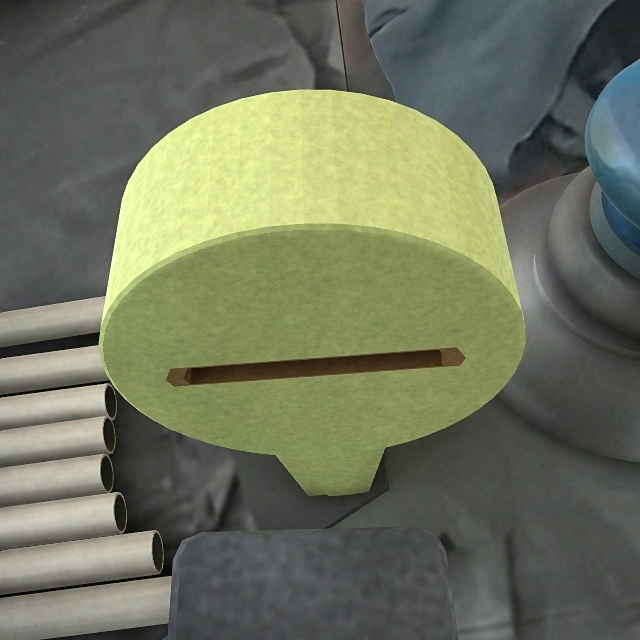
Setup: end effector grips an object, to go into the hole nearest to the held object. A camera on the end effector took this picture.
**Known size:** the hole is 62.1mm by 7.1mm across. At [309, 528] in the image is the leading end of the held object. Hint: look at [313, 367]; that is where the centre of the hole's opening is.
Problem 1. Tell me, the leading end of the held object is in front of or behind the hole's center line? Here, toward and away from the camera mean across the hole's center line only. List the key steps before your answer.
Leading end at [309, 528], hole at [313, 367]
Gap along the axis ≈ 33.2 mm
Pushed straight in, it lands at [307, 399]
Its miss has a component of 31.5 px away from the viewer
Scale that way ≈ 2.12 px/mm
Offset = 31.5 / 2.12 = 14.9 mm
=> behind

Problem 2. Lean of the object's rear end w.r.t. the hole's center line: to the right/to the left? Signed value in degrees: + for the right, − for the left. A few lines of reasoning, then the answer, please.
Leading end at [309, 528]
20 mm back along its center line: [313, 621]
If it were straight, that would be at [311, 622]
The difference has a component of 1.5 px to the right
At about 4.79 px/mm, that's 1.5 / 4.79 = 0.3 mm
Its rear end leans asin(0.3 / 20) = 1° that way, so its leading end points to the left
=> +1

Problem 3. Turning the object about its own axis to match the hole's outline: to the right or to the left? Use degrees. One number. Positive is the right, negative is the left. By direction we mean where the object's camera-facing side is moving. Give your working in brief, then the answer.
Across its leading end, its midline runs from [186, 532] to [431, 525]
Matched to the hole, that would run from [188, 538] to [432, 519]
So it's rolled about 8° to the right
=> -8
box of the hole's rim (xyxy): [180, 349, 448, 384]
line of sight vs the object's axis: 69°
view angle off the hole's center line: 58°
